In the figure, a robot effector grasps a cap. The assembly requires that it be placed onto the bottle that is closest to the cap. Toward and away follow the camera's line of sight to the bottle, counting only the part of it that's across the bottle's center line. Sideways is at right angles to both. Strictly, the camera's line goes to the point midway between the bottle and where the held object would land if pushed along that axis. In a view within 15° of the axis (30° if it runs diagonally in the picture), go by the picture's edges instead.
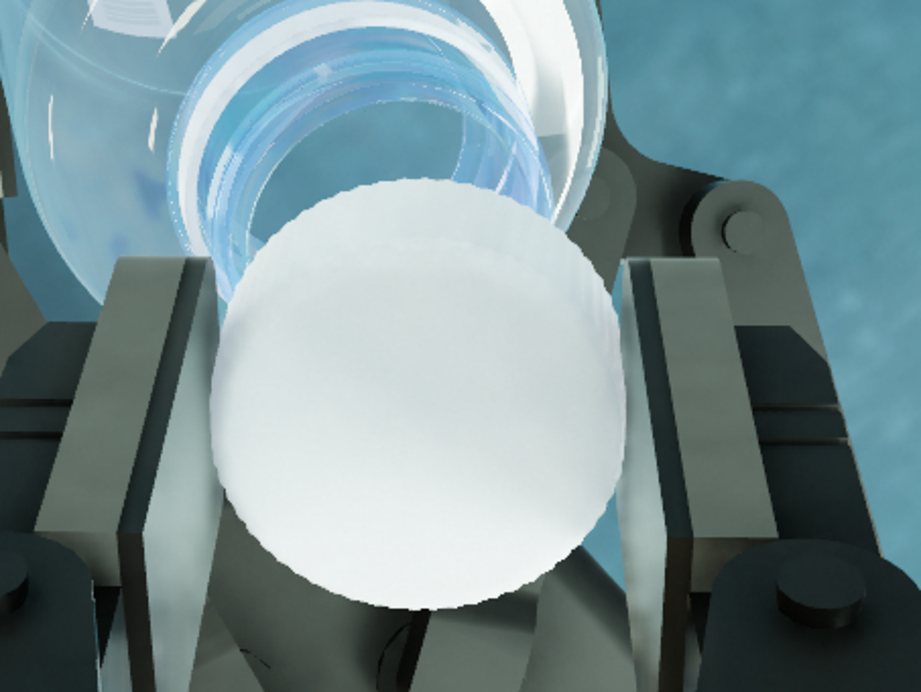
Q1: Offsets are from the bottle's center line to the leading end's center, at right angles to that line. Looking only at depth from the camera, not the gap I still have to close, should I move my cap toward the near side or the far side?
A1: Toward the near side.
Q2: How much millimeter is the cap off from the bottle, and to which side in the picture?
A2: 3 mm to the left
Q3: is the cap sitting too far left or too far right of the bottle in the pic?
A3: too far left
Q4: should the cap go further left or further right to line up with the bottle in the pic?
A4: further right
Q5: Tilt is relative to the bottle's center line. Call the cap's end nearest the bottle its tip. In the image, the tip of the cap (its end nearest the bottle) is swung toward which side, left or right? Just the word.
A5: right
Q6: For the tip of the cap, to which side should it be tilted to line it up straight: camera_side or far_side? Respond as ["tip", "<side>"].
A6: ["tip", "camera_side"]
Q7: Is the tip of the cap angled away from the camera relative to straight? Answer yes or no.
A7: yes
